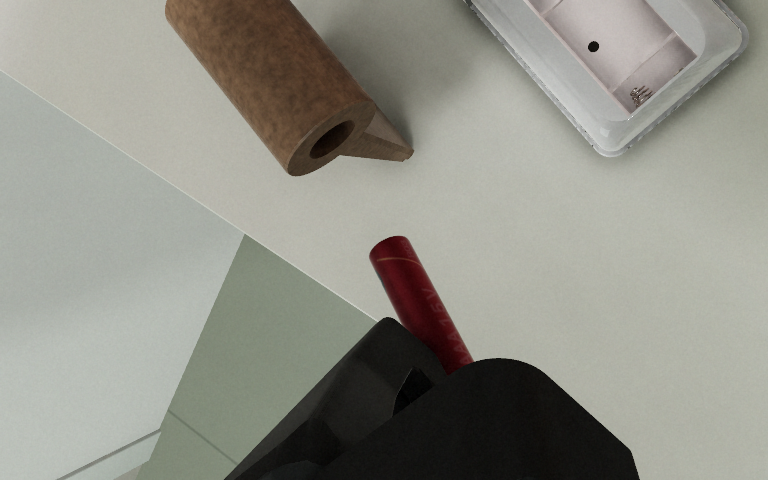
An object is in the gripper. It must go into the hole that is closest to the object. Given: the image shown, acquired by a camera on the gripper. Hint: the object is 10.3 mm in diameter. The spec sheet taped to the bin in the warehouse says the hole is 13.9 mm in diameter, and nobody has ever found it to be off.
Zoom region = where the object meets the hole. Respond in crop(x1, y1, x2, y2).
crop(180, 0, 570, 390)
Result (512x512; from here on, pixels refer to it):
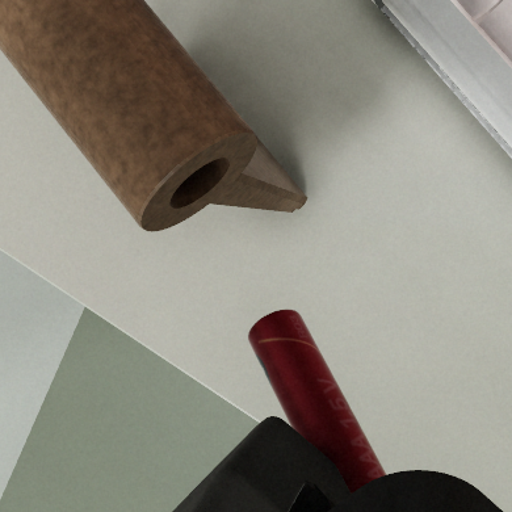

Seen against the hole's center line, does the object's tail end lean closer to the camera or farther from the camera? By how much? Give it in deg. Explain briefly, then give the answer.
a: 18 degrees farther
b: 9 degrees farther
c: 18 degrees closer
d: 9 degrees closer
If it were straight, the object would be seen about 80° from end-on
It's seen about 62° from end-on
Its tail end leans 80 - 62 = 18° closer to the camera, so its leading end points farther from the camera
Answer: c

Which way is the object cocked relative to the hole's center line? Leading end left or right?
Right

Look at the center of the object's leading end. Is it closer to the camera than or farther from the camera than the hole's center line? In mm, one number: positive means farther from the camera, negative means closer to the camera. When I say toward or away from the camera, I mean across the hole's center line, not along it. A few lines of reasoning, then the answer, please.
Leading end at (270, 320), hole at (200, 183)
Gap along the axis ≈ 29.4 mm
Pushed straight in, it lands at (169, 193)
Its miss has a component of 11.5 px closer to the camera
Scale that way ≈ 1.79 px/mm
Offset = 11.5 / 1.79 = 6.4 mm
Answer: -6.4

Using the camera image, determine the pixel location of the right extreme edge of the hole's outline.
(229, 159)

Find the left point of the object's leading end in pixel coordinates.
(245, 335)

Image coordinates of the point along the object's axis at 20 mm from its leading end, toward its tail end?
(320, 416)

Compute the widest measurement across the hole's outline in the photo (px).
75

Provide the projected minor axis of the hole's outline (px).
24

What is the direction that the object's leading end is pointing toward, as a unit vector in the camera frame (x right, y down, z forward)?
[-0.41, -0.78, 0.47]
